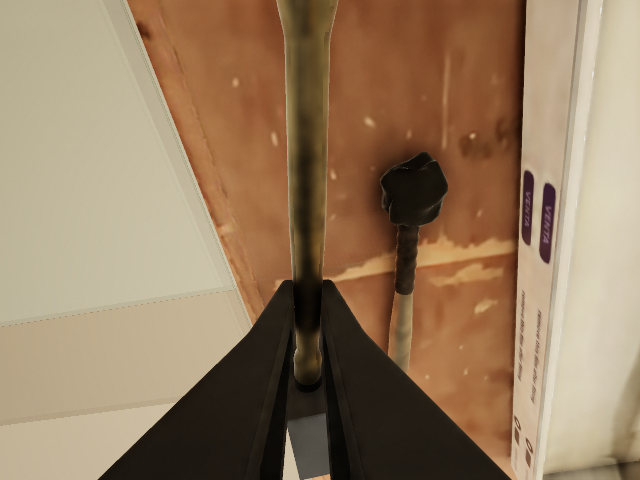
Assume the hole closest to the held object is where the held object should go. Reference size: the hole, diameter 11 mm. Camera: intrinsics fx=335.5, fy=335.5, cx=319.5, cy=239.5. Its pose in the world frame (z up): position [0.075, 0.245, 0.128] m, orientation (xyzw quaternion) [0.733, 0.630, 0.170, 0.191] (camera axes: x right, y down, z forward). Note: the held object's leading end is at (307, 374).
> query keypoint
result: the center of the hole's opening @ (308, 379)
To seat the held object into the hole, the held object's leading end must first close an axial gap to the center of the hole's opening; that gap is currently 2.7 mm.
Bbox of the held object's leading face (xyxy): [294, 362, 321, 386]
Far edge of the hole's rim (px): (306, 368)
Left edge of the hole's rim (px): (293, 382)
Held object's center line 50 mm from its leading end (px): (307, 267)
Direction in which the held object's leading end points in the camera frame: [-0.02, 0.84, 0.54]
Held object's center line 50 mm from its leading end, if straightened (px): (289, 263)
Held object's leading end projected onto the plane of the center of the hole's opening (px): (308, 378)
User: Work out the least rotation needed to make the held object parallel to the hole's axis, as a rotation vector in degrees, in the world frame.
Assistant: [0, -3, 6]
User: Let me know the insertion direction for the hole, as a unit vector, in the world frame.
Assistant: [1.00, -0.05, 0.00]
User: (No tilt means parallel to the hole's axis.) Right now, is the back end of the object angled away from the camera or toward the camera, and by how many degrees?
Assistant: Toward the camera, 4 degrees
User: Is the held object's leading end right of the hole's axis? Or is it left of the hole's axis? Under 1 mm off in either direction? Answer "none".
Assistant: none
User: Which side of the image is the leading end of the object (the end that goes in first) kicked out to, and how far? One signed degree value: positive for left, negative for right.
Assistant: 6°
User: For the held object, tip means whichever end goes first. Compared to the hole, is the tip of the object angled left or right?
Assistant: Left.
